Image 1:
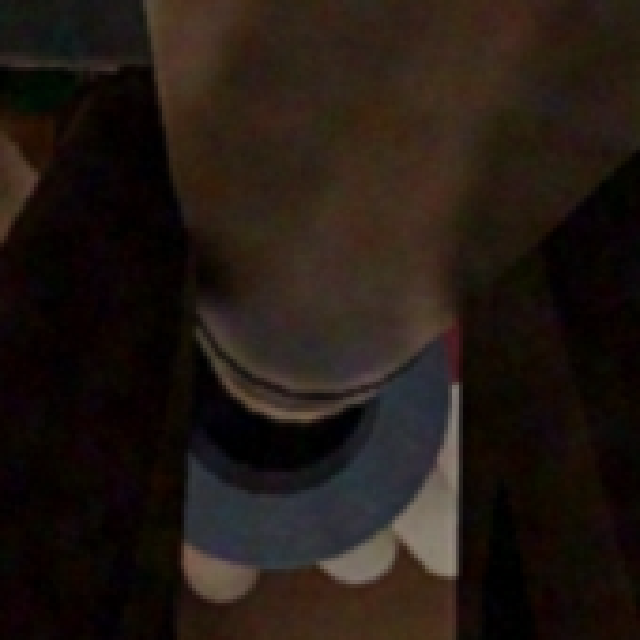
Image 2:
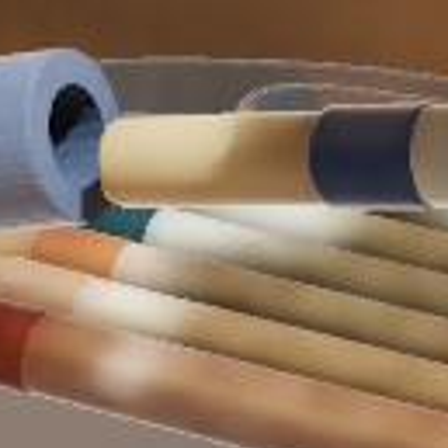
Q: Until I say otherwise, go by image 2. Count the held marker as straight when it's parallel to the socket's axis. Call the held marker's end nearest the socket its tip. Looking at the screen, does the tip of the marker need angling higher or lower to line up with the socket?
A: Lower

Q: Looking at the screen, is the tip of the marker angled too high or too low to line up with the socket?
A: Too high

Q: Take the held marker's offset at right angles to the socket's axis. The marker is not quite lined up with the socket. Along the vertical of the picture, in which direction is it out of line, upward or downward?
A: Downward

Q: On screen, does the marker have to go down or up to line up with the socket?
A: Up

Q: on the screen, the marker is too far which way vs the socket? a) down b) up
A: a
